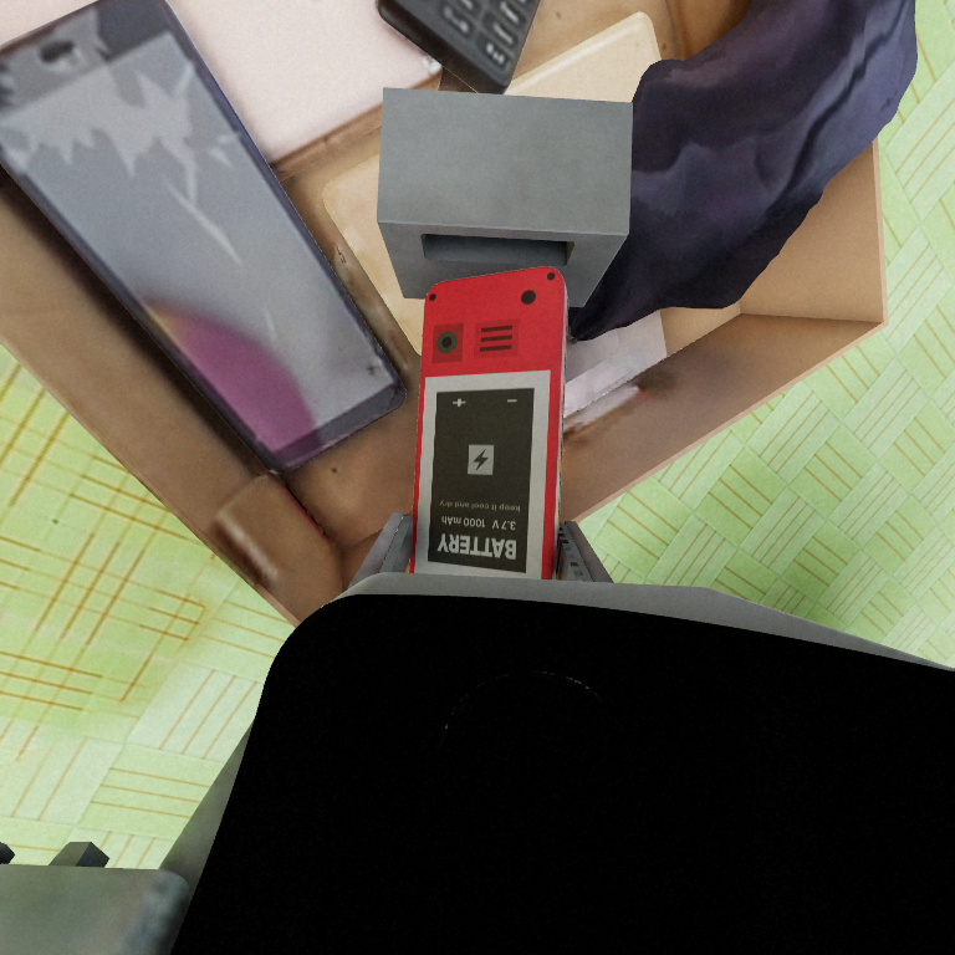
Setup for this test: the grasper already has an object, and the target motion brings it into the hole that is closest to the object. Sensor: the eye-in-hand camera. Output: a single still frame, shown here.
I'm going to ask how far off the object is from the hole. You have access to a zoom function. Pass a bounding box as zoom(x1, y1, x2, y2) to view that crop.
zoom(210, 190, 710, 690)
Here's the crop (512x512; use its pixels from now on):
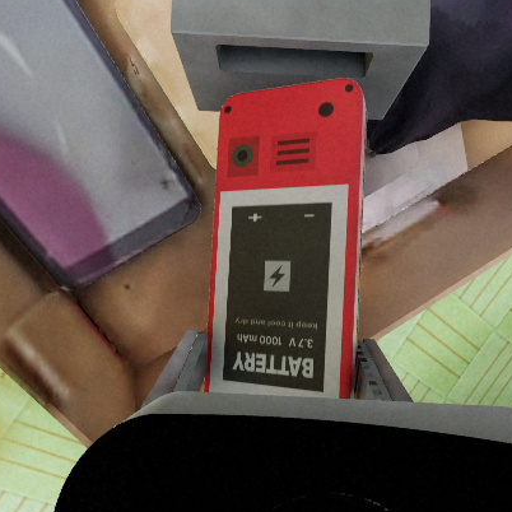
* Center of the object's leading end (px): (292, 94)
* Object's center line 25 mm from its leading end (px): (288, 172)
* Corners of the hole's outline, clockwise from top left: (214, 44), (374, 52), (363, 78), (220, 70)
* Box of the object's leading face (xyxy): [226, 73, 359, 111]
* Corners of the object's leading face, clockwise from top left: (226, 93), (354, 73), (359, 96), (242, 111)
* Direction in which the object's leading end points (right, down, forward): [0.05, -1.00, 0.04]
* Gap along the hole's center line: 0.008 m
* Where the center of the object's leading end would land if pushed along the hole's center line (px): (293, 70)
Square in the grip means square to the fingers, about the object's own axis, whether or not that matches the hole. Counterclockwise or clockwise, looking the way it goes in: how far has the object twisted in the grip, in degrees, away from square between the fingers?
counterclockwise, 20 degrees
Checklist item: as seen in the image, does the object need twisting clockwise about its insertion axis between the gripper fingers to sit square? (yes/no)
Yes
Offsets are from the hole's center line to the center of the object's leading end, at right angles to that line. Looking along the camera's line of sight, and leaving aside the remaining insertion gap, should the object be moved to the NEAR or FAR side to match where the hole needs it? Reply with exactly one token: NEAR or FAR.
NEAR
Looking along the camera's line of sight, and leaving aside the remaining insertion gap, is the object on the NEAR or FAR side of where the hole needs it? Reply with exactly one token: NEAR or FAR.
FAR
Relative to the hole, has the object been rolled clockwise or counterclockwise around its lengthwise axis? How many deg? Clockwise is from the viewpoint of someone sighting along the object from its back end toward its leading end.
21° counterclockwise
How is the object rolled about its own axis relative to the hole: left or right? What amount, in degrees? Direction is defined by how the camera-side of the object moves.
21° left
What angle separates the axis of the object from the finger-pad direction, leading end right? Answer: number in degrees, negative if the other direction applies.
0
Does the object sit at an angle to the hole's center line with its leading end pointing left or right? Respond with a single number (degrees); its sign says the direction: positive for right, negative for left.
1
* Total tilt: 1°
